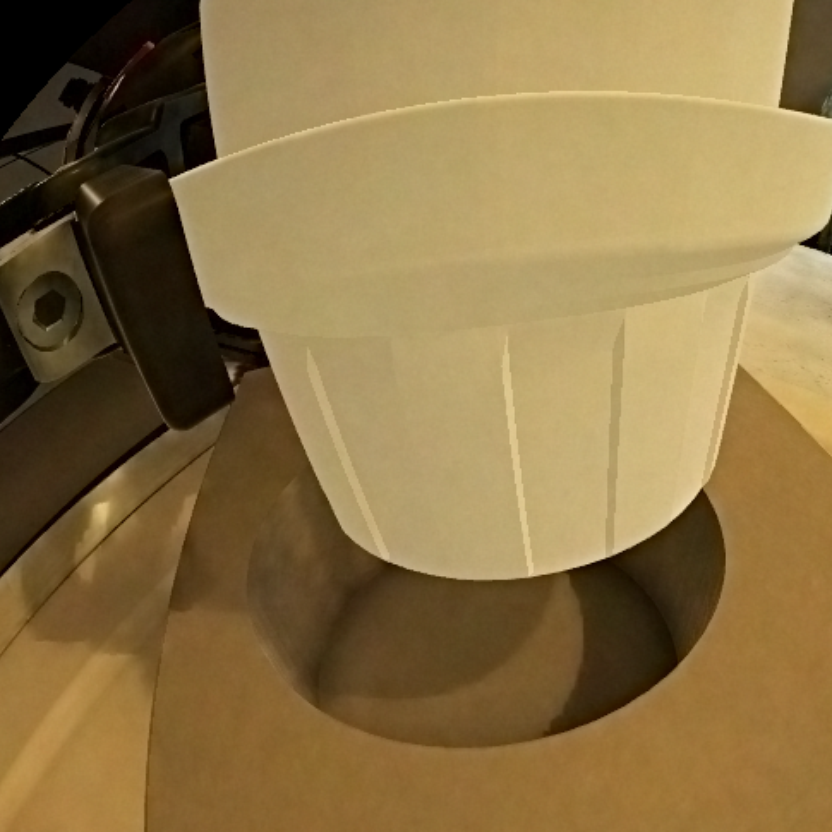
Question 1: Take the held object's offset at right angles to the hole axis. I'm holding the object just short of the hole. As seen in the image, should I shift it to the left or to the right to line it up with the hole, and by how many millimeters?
To the left, 5.5 mm
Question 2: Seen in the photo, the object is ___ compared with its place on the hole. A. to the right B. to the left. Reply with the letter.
A
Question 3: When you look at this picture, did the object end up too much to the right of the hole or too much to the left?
right
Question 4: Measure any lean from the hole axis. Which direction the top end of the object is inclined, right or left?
It is inclined to the left.
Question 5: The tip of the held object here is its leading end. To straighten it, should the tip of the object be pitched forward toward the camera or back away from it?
The tip should be pitched forward toward the camera.
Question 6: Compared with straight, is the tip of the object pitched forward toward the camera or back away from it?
The tip is pitched back away from the camera.
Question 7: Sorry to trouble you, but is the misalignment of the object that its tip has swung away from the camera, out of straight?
Yes
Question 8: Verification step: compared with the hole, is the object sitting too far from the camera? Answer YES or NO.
YES
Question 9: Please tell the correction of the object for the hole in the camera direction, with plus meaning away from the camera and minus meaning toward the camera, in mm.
-12.4 mm
